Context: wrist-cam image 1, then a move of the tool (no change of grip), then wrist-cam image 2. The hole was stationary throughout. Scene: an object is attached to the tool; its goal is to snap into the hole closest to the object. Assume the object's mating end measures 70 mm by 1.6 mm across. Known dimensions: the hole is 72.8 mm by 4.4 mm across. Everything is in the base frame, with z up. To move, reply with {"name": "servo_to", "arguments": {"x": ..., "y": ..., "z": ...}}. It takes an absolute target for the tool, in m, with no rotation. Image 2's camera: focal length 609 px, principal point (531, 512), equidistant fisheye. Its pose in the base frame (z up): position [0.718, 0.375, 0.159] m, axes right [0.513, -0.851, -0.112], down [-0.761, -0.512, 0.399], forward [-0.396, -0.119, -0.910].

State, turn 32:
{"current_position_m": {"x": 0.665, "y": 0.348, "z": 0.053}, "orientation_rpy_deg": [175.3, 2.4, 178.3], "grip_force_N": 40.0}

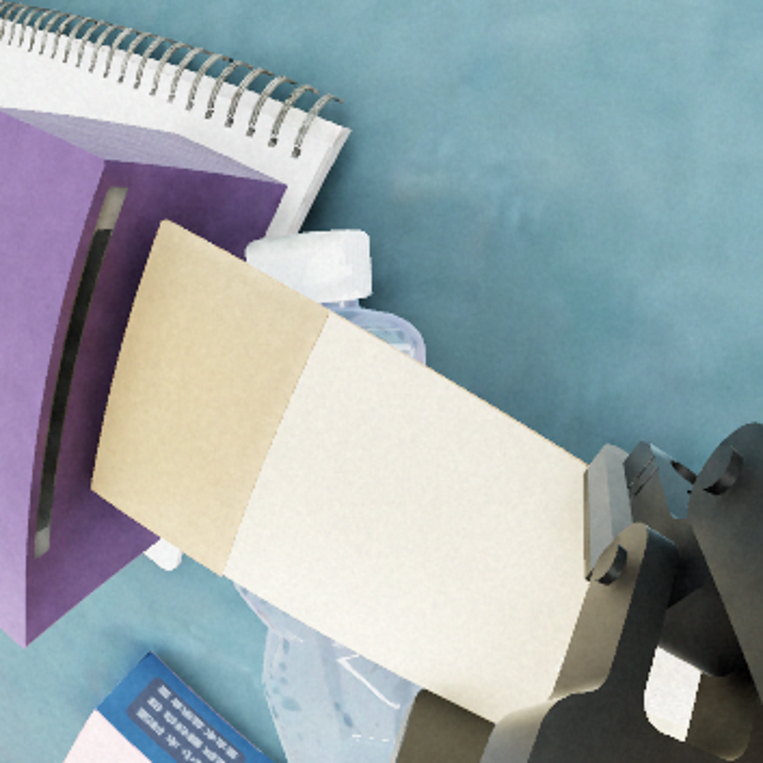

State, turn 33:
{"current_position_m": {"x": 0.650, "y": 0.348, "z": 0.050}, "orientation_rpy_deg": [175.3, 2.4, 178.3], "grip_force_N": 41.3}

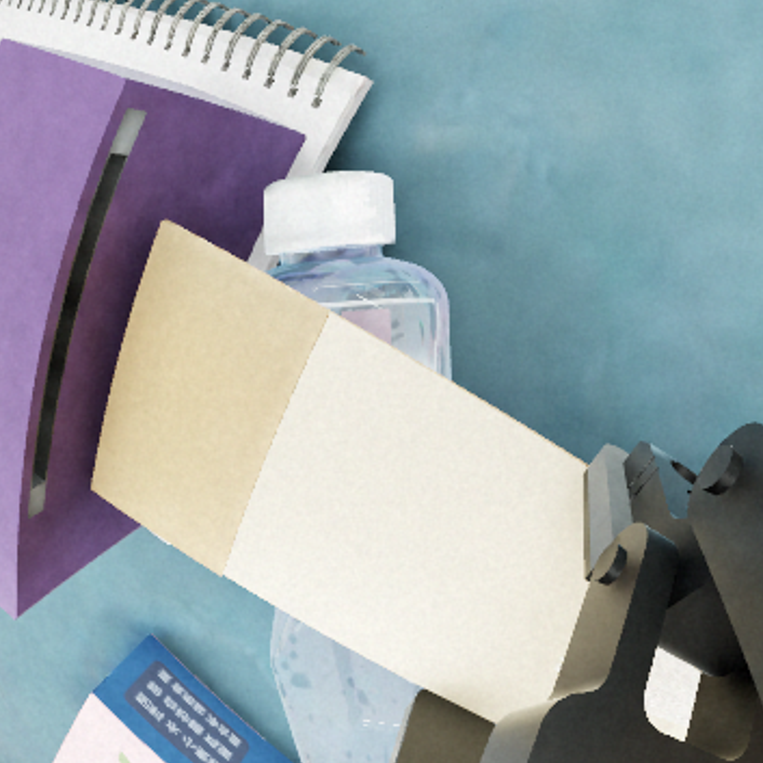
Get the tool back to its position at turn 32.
{"name": "servo_to", "arguments": {"x": 0.665, "y": 0.348, "z": 0.053}}
